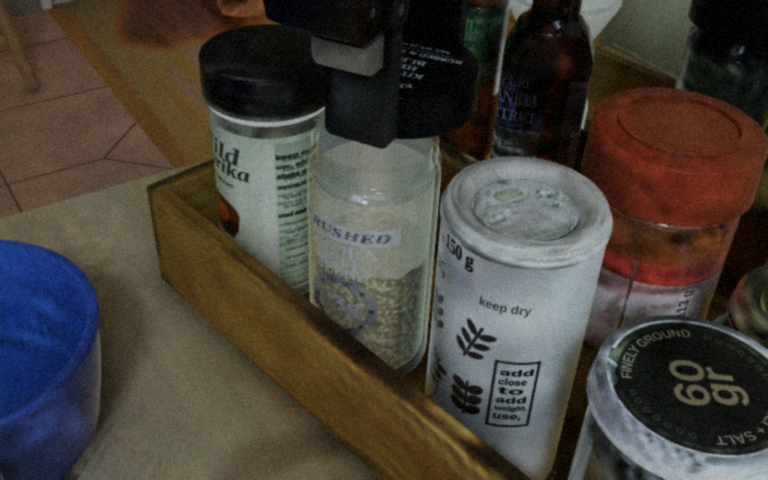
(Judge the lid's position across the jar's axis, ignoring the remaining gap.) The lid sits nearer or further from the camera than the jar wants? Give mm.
Nearer, 3 mm.
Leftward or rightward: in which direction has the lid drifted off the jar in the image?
Rightward
